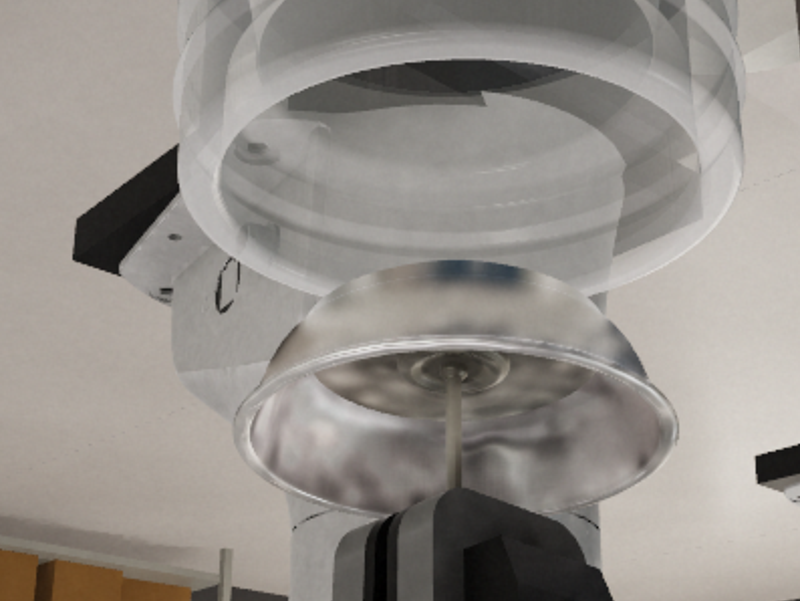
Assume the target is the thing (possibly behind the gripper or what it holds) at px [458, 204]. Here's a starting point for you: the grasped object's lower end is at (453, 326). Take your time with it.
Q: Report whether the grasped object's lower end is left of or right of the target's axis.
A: Left
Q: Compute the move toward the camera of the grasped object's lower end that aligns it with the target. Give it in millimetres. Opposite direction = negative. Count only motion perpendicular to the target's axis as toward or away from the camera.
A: +5.2
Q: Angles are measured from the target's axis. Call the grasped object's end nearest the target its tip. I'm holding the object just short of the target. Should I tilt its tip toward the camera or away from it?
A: Toward the camera.
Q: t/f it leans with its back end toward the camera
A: true
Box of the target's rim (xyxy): [220, 64, 704, 302]
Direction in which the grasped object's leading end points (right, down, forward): [0.02, -0.91, 0.42]
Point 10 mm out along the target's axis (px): (458, 286)
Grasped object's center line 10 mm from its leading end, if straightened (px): (453, 410)
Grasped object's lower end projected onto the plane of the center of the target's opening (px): (453, 226)
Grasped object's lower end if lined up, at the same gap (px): (458, 307)
